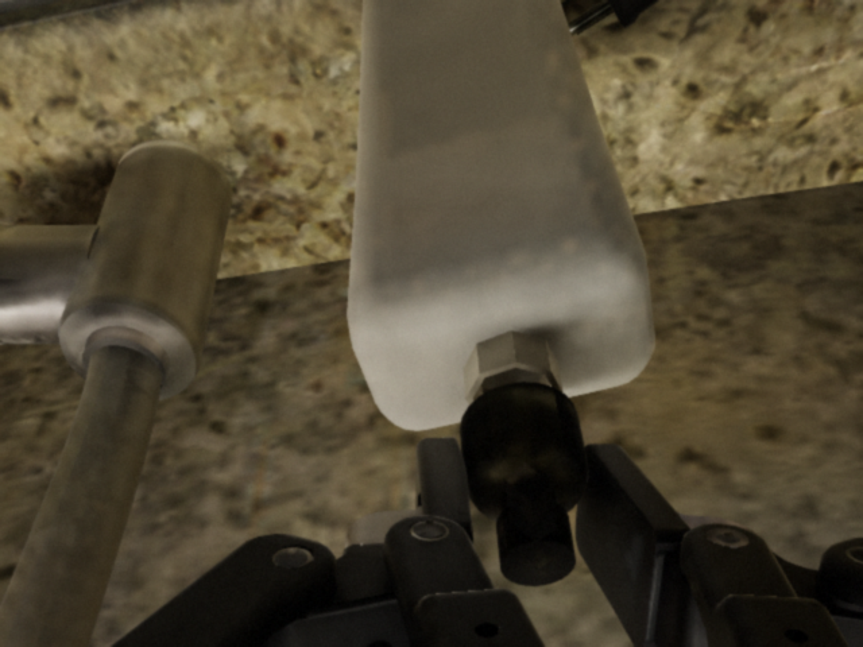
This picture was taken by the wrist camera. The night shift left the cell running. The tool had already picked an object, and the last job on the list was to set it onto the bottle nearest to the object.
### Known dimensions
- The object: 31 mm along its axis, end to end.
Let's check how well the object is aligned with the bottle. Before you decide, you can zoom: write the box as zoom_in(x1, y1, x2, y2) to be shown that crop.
zoom_in(340, 267, 720, 647)
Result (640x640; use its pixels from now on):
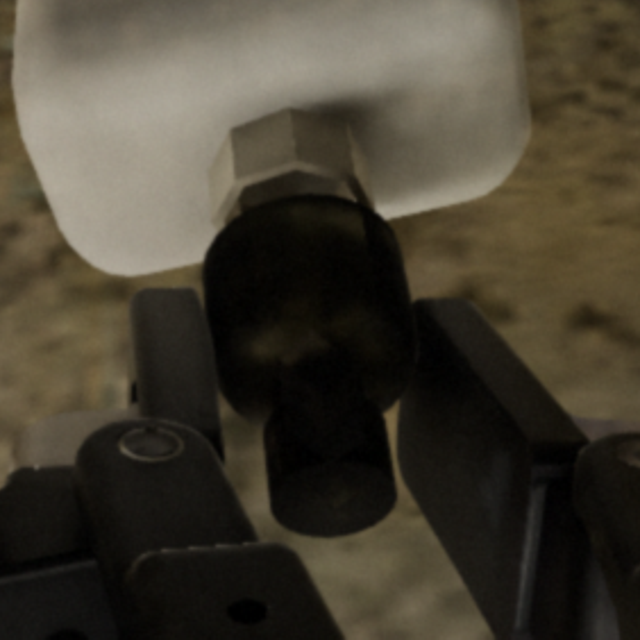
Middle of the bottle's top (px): (293, 218)
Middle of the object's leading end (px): (301, 266)
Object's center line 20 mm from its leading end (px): (321, 415)
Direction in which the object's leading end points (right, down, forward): [-0.04, -0.71, 0.70]
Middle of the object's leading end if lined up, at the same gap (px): (301, 276)
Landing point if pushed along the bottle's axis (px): (293, 207)
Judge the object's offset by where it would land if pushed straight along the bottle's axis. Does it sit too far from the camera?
No.
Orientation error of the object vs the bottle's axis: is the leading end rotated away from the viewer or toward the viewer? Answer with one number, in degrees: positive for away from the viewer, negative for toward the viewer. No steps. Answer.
-2.0
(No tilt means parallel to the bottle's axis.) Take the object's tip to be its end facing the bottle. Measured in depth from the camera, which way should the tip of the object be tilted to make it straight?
Away from the camera
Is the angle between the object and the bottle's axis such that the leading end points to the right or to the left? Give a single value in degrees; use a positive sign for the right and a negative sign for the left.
-0.2
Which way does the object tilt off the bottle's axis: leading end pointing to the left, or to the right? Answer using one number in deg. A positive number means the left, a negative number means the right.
+0.2
